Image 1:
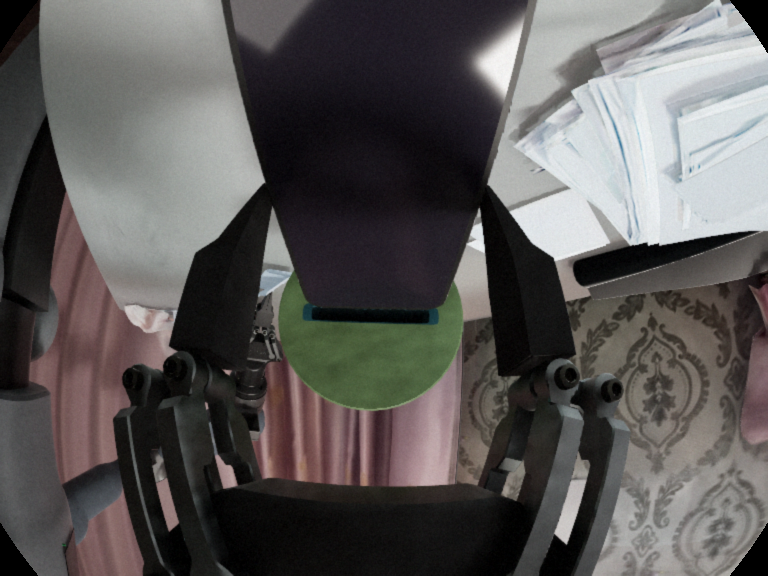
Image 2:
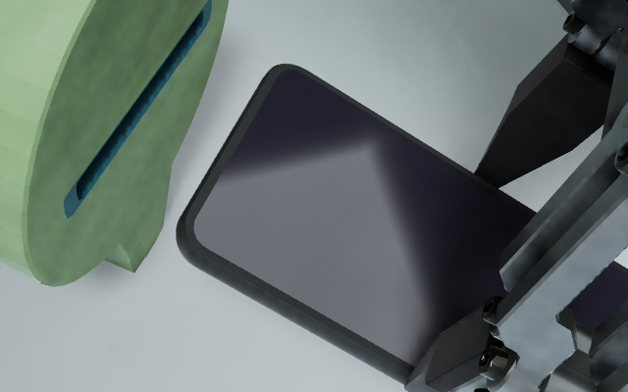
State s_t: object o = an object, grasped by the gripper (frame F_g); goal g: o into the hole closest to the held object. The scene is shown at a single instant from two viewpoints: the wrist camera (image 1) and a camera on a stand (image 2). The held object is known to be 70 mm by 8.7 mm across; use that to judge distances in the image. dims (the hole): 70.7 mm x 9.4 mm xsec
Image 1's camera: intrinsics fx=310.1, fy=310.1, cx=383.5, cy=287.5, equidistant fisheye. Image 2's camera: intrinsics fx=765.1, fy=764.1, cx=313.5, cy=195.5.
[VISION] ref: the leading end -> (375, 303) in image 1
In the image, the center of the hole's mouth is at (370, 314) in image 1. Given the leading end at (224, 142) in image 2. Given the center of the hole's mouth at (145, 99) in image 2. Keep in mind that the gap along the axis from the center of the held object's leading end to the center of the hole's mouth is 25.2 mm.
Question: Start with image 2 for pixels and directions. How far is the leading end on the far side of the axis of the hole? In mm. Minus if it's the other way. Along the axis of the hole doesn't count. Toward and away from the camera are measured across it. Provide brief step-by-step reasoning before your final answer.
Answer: Image 2: leading end at (224, 142), hole at (145, 99)
Image 1: leading end at (375, 303), hole at (370, 314)
Let g be the gap along the axis, d the offset away from image 2's camera, and s the offset downward in image 2
s ≈ 2.5 mm
In image 2 it looks 23.4 mm out along the axis: 0.95 g + 0.31 d = 23.4
In image 1 it looks 5.5 mm out along the axis: 0.23 g + 0.85 d + 0.47 s = 5.5
Solving: g = 25.2 mm, d = -1.7 mm
Answer: -1.7
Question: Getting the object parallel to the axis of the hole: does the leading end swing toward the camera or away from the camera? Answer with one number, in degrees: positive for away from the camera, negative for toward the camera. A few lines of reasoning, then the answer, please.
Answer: If it were straight, the object would be seen about 78° from end-on
It's seen about 90° from end-on
Its back end leans 90 - 78 = 12° away from the camera, so its leading end points toward the camera
Answer: 12
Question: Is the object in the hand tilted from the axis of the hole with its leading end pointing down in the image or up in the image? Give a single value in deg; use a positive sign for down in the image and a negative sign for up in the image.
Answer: -8
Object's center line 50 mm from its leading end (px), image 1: (375, 238)
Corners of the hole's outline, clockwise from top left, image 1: (312, 304), (429, 308), (429, 323), (311, 319)
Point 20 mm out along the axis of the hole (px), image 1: (369, 305)
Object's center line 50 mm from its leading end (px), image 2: (378, 234)
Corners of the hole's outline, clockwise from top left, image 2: (203, 7), (202, 29), (78, 204), (75, 185)
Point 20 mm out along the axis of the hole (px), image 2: (211, 127)
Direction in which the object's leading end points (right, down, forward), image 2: [-0.85, -0.51, -0.14]
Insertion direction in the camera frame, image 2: [-0.92, -0.40, 0.07]
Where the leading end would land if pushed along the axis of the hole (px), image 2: (140, 106)
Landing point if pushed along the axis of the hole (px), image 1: (375, 314)
